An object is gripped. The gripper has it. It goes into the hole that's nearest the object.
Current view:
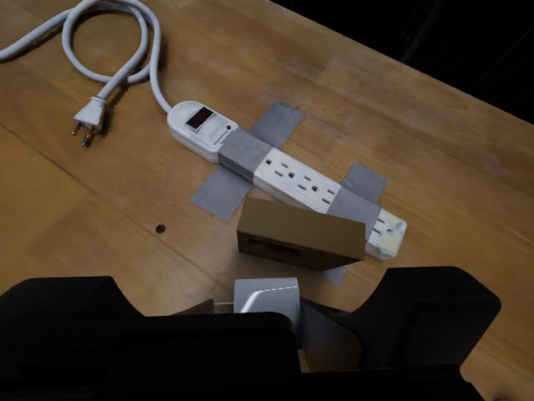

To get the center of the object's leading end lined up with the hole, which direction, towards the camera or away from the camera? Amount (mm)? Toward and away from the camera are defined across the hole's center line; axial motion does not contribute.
Hard to tell from this view: probably between 1 mm away and 16 mm away. I'd look again from closer, or from another side.
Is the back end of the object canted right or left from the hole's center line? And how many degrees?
14° right
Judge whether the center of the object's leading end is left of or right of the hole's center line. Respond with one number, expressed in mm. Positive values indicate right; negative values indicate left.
-2
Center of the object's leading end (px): [265, 278]
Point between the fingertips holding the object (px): [253, 302]
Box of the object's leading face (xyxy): [234, 276, 297, 280]
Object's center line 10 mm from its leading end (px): [266, 294]
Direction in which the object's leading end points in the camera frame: [-0.04, -0.92, 0.40]
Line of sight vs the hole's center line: 78°
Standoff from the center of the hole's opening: 23 mm
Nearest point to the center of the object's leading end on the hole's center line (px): [268, 280]
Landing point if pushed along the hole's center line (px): [271, 246]
